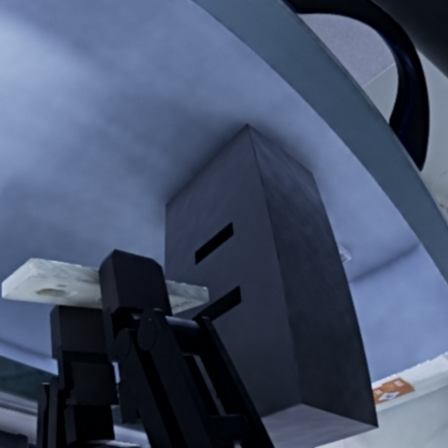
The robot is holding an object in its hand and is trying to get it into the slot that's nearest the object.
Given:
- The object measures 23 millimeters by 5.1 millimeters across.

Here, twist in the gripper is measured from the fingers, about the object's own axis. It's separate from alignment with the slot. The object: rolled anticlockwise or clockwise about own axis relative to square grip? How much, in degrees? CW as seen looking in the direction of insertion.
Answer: clockwise, 11°
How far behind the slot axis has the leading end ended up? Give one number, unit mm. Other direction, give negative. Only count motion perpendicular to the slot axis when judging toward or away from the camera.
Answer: -1
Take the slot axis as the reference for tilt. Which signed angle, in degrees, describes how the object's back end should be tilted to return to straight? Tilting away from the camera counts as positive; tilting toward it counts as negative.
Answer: +15°
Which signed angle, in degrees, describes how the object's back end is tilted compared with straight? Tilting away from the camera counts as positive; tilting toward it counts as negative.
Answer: -15°
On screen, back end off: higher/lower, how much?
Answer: Lower, 11°
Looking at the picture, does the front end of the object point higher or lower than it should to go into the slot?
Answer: higher
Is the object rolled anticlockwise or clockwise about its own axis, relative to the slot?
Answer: clockwise
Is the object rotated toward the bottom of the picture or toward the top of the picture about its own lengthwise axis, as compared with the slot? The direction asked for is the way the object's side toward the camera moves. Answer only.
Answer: down
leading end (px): (187, 302)
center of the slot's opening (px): (217, 308)
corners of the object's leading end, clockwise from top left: (166, 303), (209, 287), (211, 301), (168, 316)
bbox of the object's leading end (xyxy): [166, 287, 211, 316]
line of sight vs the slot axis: 55°
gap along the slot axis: 14 mm
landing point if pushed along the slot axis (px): (216, 315)
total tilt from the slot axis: 18°
